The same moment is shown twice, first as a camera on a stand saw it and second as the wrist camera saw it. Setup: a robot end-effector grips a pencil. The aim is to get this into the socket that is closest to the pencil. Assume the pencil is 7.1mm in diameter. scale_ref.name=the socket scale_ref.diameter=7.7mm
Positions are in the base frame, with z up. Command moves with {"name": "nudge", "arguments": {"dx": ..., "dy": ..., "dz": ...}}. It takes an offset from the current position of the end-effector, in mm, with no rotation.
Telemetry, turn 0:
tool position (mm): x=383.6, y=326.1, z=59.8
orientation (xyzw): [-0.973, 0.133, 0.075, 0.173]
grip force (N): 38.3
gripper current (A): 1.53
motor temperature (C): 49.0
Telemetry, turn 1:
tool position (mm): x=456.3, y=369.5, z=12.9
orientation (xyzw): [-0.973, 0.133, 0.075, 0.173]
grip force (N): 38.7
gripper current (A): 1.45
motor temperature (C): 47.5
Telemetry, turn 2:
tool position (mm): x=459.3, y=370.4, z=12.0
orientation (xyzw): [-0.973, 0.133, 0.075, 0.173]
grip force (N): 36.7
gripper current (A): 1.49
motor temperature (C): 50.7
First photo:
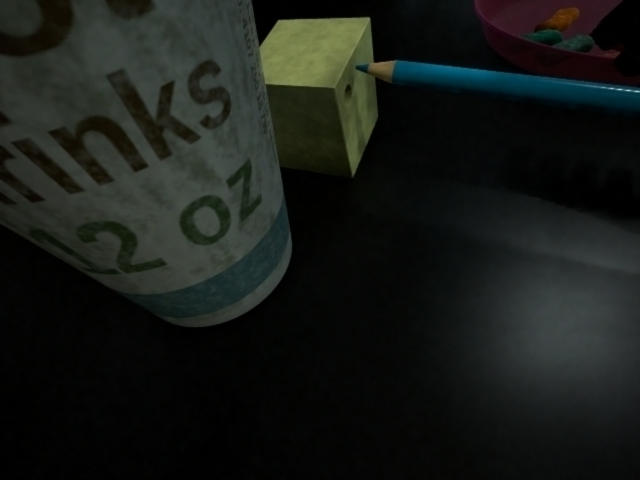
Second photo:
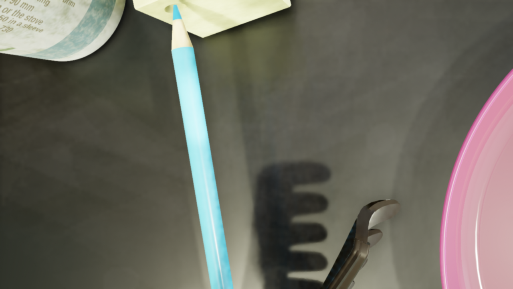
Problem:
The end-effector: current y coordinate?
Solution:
370.4

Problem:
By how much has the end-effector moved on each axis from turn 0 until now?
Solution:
x=75.7, y=44.3, z=-47.8
